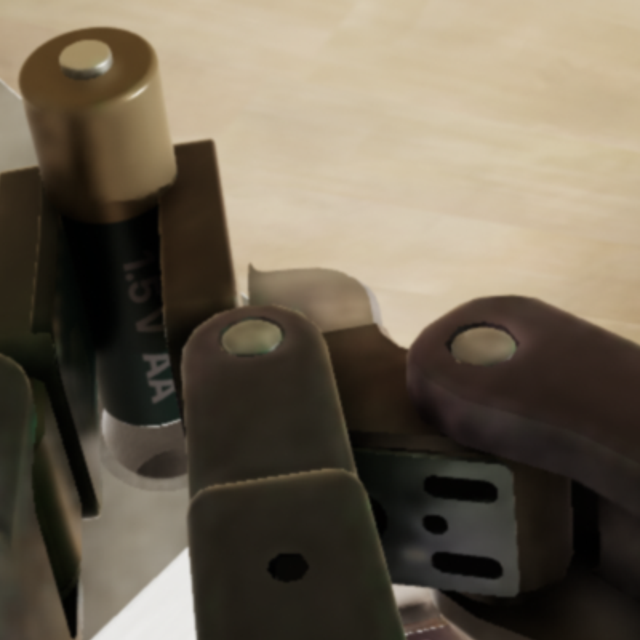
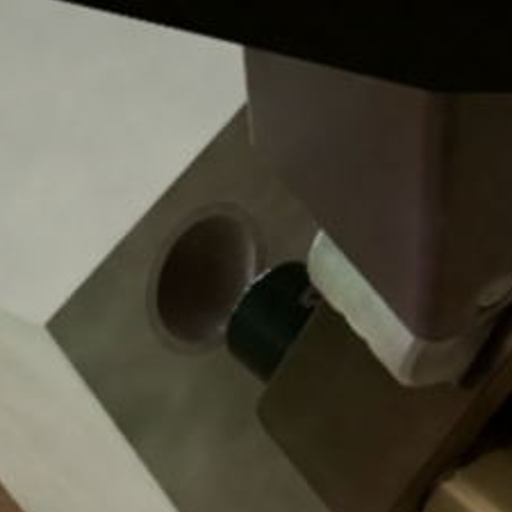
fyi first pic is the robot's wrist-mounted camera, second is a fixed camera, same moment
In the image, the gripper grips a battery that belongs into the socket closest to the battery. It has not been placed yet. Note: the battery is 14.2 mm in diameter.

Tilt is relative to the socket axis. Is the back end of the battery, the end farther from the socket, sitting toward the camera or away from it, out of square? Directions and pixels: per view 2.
Away from it
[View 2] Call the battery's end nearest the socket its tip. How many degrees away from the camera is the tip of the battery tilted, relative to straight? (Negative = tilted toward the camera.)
-9.3°
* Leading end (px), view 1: [154, 387]
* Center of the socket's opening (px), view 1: [163, 419]
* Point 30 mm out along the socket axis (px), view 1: [140, 313]
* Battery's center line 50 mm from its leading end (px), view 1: [85, 56]
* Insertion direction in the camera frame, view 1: [0.07, 0.54, 0.84]
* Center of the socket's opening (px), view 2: [207, 279]
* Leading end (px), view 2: [265, 306]
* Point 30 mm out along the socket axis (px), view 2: [389, 360]
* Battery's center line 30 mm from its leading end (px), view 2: [444, 456]
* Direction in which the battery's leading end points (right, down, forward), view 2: [-0.68, -0.60, 0.43]
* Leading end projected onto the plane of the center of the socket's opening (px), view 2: [208, 281]
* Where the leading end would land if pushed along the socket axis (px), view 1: [161, 418]
